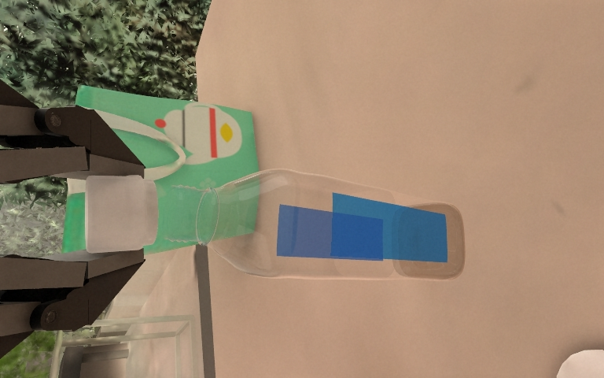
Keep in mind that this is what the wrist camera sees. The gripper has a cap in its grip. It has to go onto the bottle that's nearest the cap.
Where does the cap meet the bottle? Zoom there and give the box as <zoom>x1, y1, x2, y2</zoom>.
<zoom>40, 150, 190, 300</zoom>
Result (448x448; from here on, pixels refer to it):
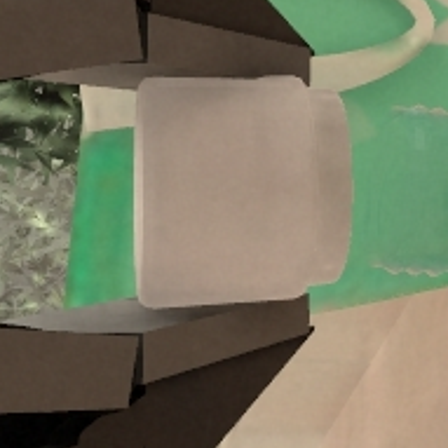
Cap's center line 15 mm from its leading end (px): (218, 189)
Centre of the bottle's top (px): (397, 187)
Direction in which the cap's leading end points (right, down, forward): [0.82, 0.00, 0.57]
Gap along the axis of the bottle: 9.9 mm
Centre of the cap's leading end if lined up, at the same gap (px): (329, 179)
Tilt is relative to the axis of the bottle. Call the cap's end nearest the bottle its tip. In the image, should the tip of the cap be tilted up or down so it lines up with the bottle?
down
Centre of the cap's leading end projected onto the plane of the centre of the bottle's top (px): (400, 192)
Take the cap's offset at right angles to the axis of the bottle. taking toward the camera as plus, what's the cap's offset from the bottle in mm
+2.7 mm
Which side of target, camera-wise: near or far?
Near.
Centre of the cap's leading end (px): (332, 185)
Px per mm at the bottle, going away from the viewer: 1.6
